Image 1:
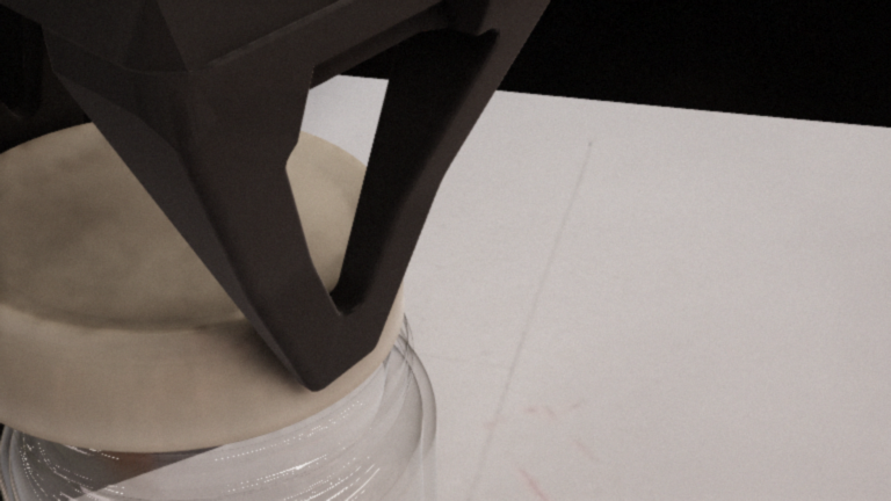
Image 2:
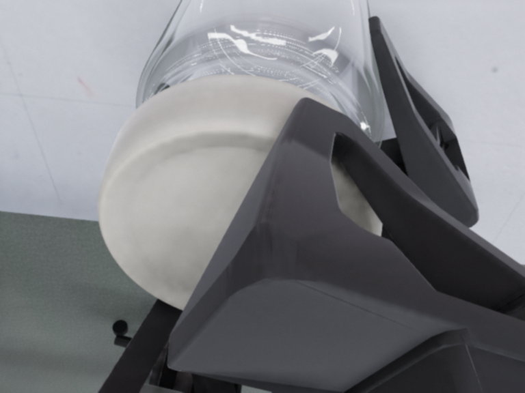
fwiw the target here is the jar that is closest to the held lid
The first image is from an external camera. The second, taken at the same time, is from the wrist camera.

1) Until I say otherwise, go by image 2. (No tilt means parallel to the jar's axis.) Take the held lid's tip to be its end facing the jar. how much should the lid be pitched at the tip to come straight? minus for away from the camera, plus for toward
+5°
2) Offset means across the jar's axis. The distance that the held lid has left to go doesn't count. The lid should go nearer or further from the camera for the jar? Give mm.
Nearer, 6.7 mm.
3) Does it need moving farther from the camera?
No.
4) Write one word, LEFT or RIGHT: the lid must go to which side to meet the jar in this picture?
RIGHT
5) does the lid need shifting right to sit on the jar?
yes
